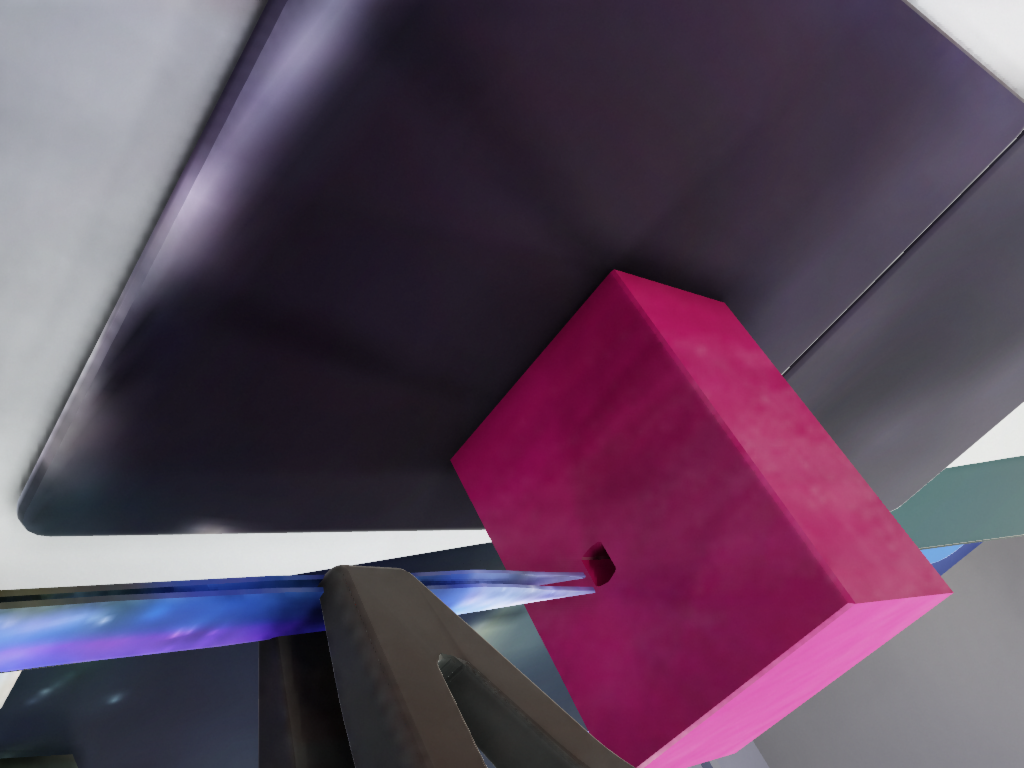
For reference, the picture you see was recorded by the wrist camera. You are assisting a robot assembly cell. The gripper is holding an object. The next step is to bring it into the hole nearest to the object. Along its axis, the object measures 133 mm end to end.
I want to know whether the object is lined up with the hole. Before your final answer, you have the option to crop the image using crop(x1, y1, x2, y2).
crop(430, 470, 640, 680)
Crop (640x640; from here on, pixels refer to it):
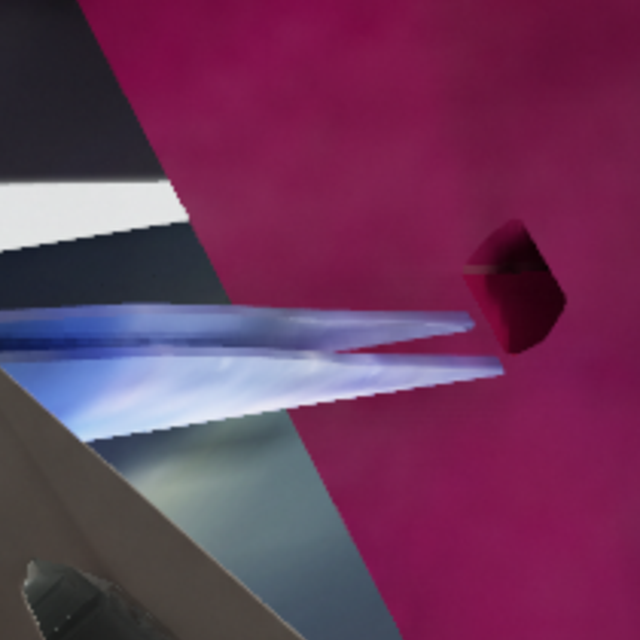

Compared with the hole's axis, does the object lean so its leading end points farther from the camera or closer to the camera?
farther

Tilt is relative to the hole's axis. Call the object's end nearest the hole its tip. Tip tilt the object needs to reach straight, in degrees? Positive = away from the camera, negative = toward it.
-17°

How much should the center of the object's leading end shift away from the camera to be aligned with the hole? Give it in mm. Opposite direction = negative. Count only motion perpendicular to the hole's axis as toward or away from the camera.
-0.9

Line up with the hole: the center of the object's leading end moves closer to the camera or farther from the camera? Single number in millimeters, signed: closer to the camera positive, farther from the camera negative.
0.9
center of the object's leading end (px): (482, 343)
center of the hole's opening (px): (514, 289)
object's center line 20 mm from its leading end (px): (344, 355)
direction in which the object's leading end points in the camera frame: [0.45, 0.14, 0.88]
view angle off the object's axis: 23°
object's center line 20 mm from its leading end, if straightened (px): (257, 356)
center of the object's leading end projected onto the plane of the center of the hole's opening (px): (506, 342)
